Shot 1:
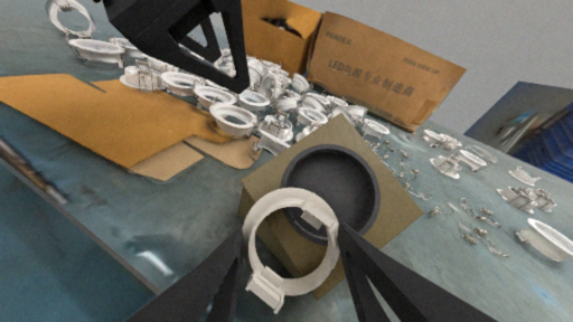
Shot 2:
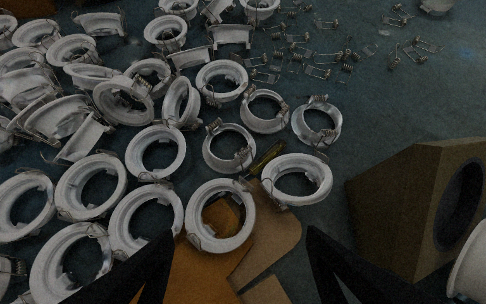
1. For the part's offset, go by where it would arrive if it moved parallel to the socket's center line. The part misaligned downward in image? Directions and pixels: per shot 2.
Yes
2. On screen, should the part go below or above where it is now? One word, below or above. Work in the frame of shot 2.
above
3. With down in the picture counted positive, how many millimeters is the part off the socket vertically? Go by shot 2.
33 mm
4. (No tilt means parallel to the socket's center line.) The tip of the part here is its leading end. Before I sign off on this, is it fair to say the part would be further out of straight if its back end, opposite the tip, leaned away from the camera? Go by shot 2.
Yes
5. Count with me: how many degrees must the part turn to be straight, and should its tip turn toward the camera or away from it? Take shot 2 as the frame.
4 degrees, away from the camera.
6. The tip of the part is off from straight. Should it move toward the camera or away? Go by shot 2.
away
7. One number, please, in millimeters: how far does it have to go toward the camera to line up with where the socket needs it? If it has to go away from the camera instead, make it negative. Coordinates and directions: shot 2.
+22 mm
